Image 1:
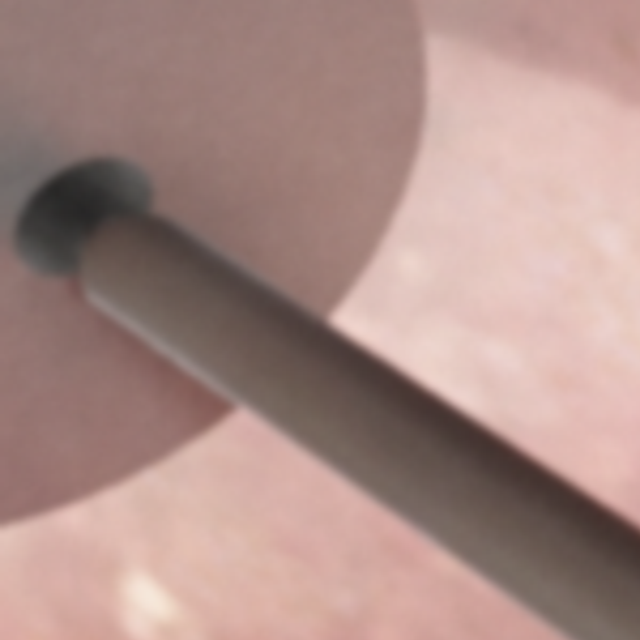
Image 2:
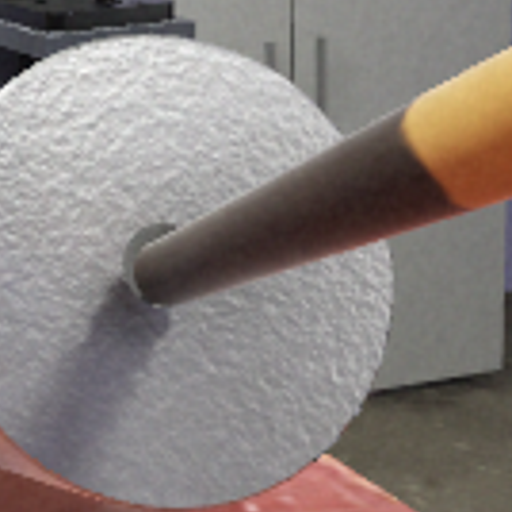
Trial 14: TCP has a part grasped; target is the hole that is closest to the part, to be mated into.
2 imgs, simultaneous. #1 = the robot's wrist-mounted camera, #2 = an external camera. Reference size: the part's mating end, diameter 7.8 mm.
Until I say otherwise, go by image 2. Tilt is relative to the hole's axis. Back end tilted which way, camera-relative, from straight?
Away from the camera.
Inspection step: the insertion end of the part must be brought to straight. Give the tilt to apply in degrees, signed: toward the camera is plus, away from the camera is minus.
-4°
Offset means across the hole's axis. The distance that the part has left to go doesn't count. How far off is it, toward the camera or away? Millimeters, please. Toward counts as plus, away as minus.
+1.4 mm
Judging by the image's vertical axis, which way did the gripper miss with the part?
Down
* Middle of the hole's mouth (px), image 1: (85,217)
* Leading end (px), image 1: (113,245)
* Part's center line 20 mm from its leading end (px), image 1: (359,415)
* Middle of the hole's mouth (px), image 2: (164,265)
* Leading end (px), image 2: (158,277)
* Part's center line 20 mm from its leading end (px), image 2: (247,239)
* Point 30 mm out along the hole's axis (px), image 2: (295,239)
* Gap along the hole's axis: 1.2 mm
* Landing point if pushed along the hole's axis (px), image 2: (153,278)
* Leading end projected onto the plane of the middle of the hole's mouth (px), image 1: (96,233)
